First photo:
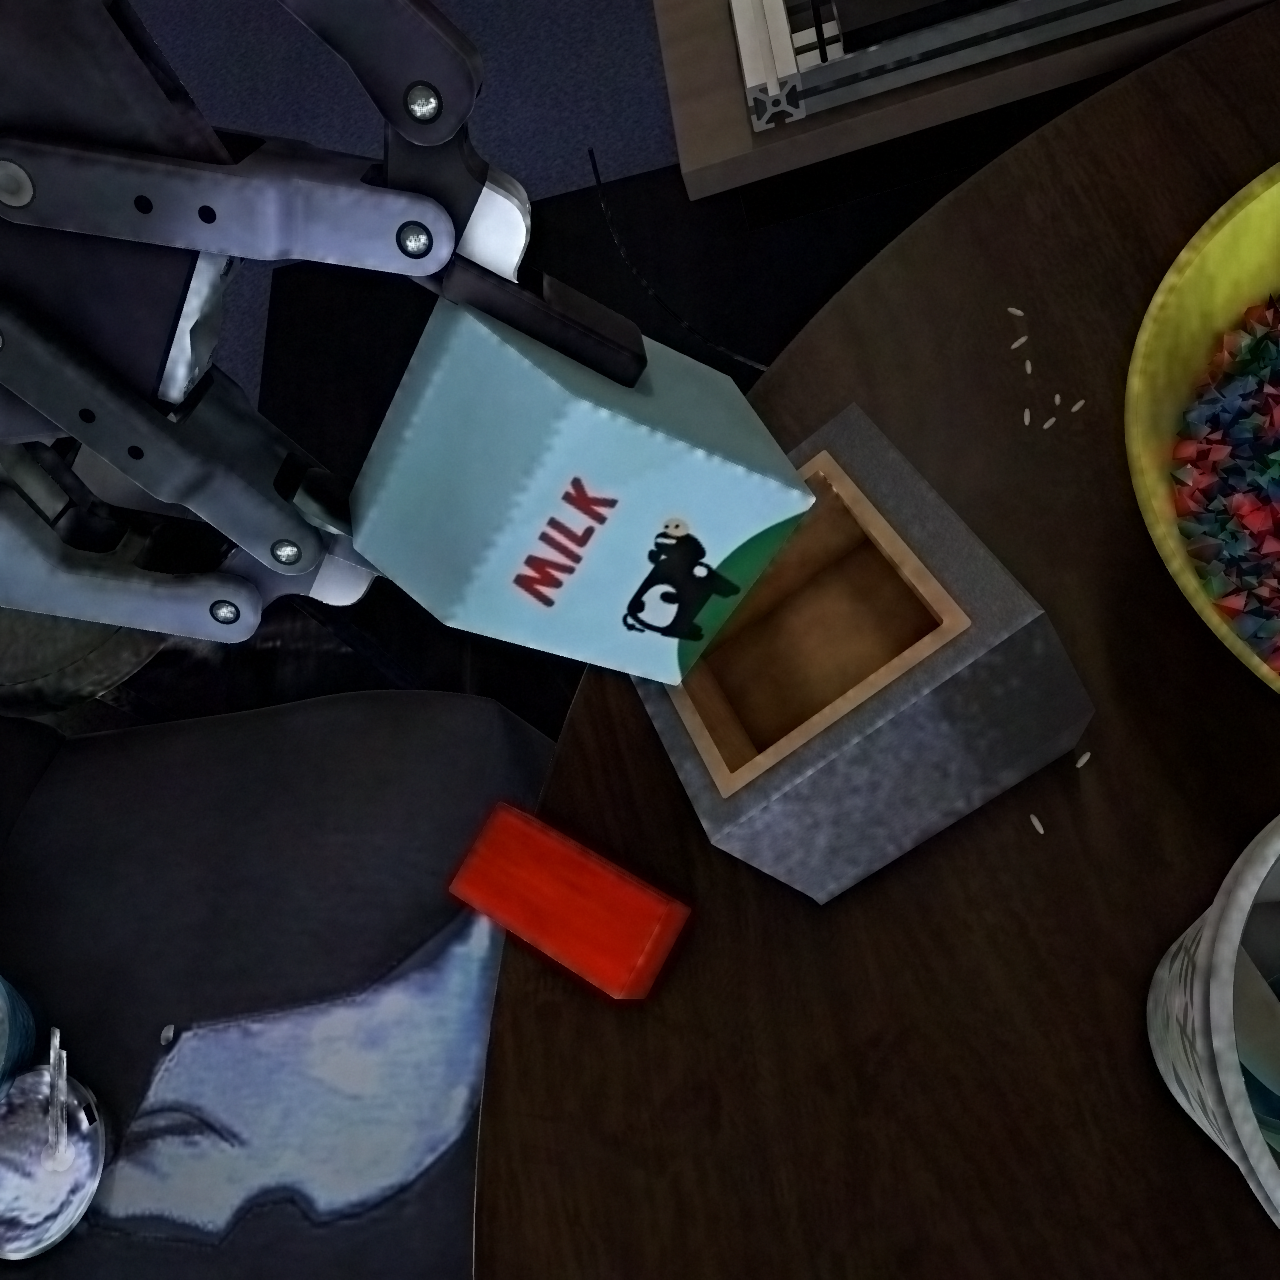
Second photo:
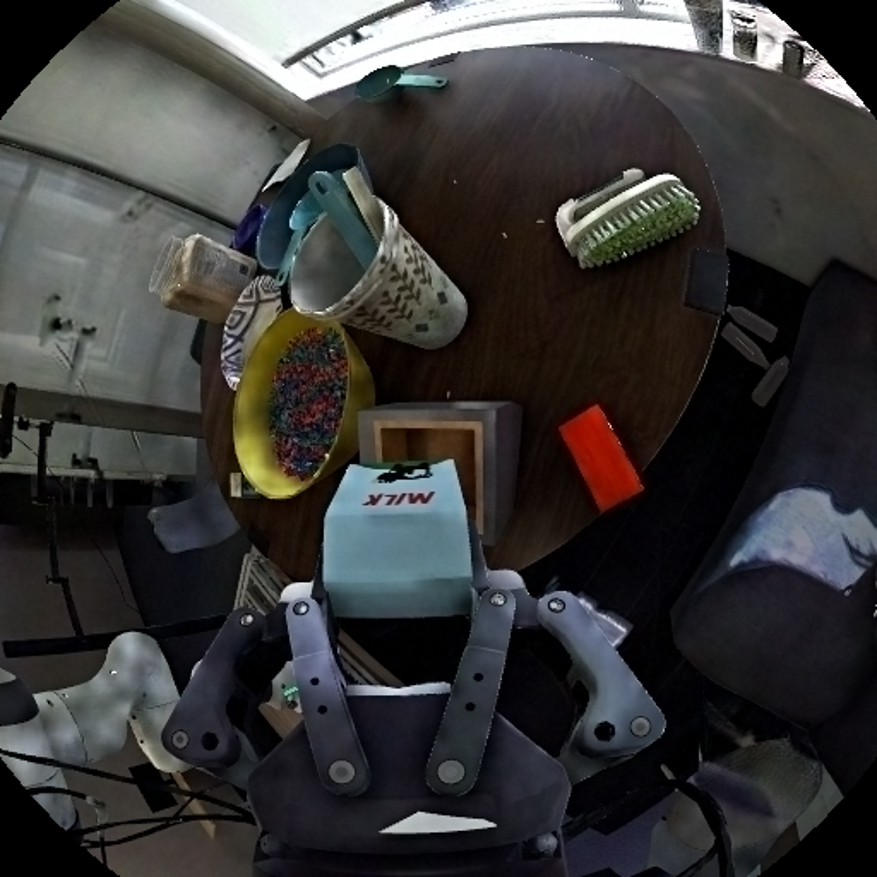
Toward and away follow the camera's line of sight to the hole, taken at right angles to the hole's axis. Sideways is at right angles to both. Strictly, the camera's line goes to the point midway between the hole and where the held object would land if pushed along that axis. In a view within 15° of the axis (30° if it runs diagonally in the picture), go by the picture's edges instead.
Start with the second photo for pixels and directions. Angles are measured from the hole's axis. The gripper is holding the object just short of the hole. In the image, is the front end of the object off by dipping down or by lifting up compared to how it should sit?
up
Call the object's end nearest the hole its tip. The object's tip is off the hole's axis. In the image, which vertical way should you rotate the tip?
Down
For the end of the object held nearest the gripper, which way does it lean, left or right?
right
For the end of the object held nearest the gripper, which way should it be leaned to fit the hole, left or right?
left
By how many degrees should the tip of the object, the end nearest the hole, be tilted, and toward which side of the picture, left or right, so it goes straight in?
23° to the right
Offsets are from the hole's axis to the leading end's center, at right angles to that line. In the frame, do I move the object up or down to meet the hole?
up
